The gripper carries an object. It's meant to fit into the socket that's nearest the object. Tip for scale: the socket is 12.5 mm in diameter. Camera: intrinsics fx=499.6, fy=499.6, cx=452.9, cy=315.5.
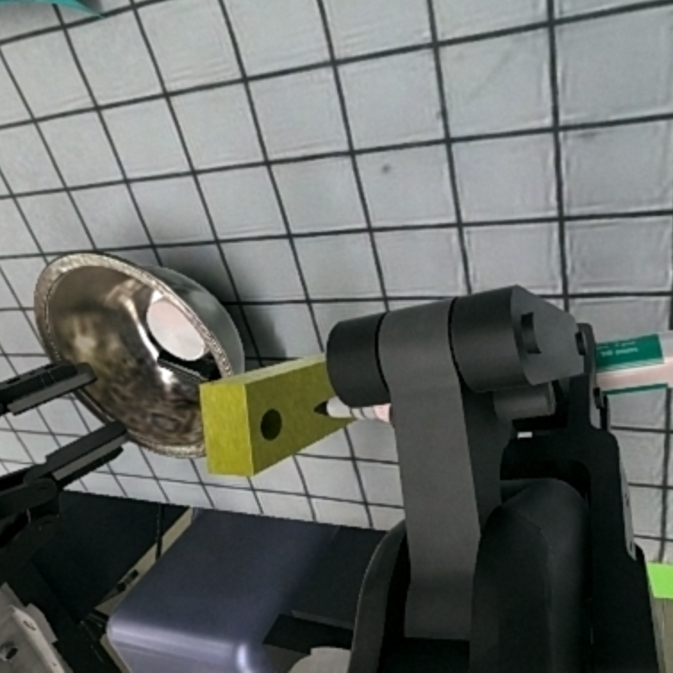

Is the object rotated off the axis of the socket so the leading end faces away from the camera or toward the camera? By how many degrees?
away, 2°
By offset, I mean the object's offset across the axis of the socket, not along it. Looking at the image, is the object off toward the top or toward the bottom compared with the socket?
It's off toward the top of the image.
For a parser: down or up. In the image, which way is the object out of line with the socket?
up
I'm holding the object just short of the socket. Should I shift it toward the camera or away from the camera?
I should shift it away from the camera.
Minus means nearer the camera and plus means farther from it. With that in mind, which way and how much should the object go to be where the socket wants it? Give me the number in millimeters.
+6.2 mm
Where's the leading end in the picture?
[314, 410]
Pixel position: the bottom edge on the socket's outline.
[270, 440]
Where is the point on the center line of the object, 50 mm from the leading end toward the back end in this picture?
[434, 392]
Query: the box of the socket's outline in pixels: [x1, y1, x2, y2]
[260, 409, 281, 440]
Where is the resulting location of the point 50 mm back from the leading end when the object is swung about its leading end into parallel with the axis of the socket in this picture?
[437, 411]
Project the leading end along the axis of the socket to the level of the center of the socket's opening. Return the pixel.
[262, 409]
